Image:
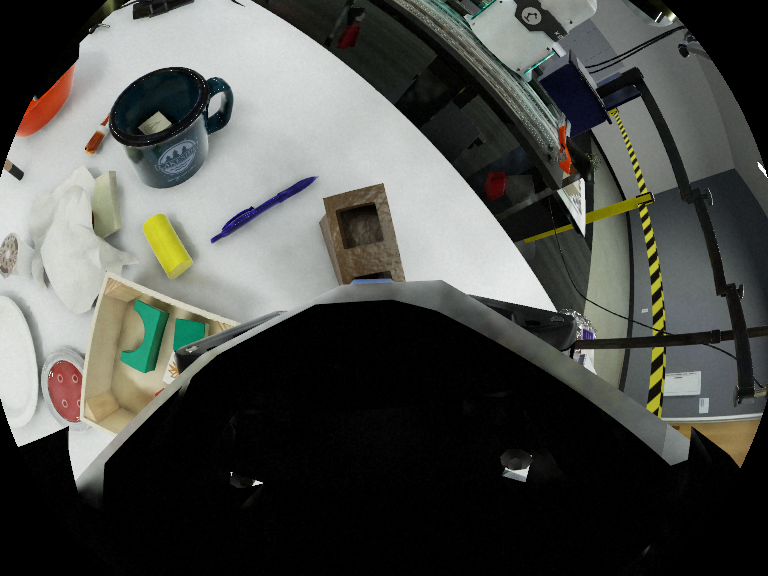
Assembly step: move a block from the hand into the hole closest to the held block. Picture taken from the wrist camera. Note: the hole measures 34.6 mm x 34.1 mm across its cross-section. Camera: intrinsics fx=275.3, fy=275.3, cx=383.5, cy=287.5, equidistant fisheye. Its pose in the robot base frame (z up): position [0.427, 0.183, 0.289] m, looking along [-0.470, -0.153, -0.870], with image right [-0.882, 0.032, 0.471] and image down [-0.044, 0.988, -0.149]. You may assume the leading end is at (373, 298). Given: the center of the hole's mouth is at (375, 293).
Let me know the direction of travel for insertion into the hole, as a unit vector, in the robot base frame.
[-0.49, -0.34, -0.80]
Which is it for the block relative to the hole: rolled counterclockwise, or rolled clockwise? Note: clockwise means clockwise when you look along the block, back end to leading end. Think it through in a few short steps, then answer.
Across its leading end, its midline runs from (353, 299) to (393, 297)
Matched to the hole, that would run from (354, 303) to (392, 294)
So it's rolled about 10° clockwise
Final answer: Clockwise
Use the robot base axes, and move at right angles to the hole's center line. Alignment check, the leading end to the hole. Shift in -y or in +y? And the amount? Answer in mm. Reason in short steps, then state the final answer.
Move right ≈ -0.5 mm, along [-0.86, 0.05, 0.51]
Move down in the image ≈ 1.6 mm, along [-0.14, 0.94, -0.32]
y: -0.5 × 0.05 + 1.6 × 0.94 = 1.5 mm
Final answer: +y, 1.5 mm
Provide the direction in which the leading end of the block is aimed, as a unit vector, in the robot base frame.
[-0.43, -0.26, -0.86]
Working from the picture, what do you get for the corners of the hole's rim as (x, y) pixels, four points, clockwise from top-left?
(351, 278), (390, 269), (399, 308), (360, 316)
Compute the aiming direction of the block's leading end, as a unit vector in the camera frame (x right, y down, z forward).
[-0.03, -0.10, 0.99]
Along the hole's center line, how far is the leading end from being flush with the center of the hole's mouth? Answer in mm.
Unclear when looking along the axis: about 14 to 38 mm. A look from the side would help.
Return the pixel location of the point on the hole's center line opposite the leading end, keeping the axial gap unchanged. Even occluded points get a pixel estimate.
(372, 300)
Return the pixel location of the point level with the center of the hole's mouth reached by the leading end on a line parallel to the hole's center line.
(375, 291)
